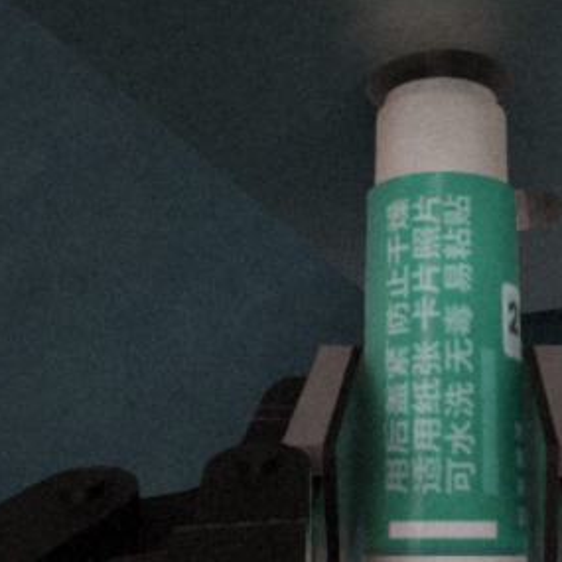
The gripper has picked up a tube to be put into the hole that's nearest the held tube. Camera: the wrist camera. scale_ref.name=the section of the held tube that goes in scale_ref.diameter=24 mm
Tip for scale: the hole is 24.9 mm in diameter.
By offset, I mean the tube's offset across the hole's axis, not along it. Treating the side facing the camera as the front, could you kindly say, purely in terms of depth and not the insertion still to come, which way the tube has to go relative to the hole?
Toward the back

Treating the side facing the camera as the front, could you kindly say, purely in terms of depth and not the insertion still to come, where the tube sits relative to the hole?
In front of it

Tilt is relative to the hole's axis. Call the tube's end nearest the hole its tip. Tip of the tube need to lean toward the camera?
No

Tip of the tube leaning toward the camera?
Yes

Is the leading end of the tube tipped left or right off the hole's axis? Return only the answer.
right

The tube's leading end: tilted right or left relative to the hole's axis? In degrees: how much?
right, 3°

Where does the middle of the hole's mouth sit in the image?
(439, 87)

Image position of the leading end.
(440, 101)

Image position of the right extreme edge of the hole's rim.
(512, 82)

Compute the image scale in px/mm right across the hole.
5.9

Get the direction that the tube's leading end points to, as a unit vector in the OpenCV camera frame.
[0.00, -0.95, 0.32]

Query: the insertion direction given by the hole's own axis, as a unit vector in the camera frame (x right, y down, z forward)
[-0.05, -0.92, 0.38]

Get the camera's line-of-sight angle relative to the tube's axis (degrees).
65°

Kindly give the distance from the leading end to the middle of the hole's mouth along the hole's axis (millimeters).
3.9 mm

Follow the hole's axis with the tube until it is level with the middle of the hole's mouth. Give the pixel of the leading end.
(439, 80)

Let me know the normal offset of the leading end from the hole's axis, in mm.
2.4 mm
